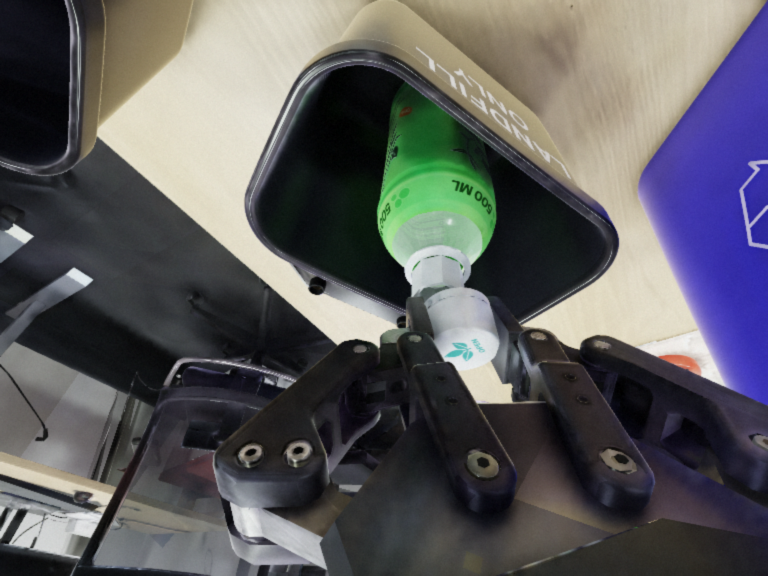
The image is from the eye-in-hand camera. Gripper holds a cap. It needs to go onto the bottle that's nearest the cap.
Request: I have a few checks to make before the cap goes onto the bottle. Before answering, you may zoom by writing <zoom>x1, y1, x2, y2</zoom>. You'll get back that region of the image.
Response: <zoom>370, 230, 520, 380</zoom>
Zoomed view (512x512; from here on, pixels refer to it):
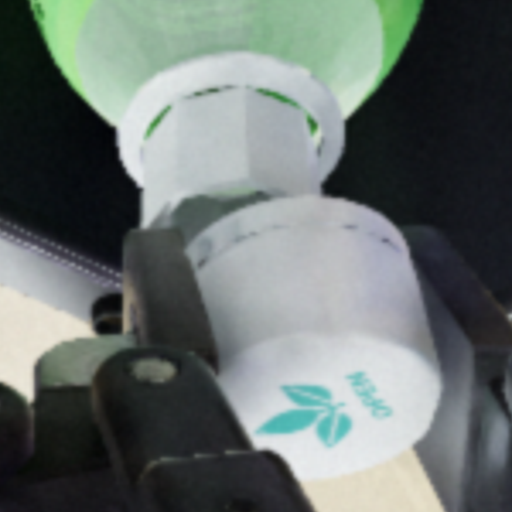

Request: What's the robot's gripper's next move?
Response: Tilt the cap's rear end 5 deg to the left, pivoting on its leading end. Shift the cap 6.7 mm to the left and 3.3 mm further from the camera. Then push it straight on.
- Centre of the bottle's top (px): (234, 241)
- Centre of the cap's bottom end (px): (288, 276)
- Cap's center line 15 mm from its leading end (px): (307, 373)
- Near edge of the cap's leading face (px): (286, 194)
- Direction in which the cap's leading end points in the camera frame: [-0.02, -0.71, 0.70]
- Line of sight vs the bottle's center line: 49 deg
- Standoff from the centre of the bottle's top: 9.1 mm
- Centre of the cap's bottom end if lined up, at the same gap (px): (235, 294)
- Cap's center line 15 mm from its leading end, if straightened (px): (295, 375)
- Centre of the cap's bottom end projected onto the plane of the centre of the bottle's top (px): (284, 222)
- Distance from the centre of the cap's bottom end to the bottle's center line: 7.5 mm
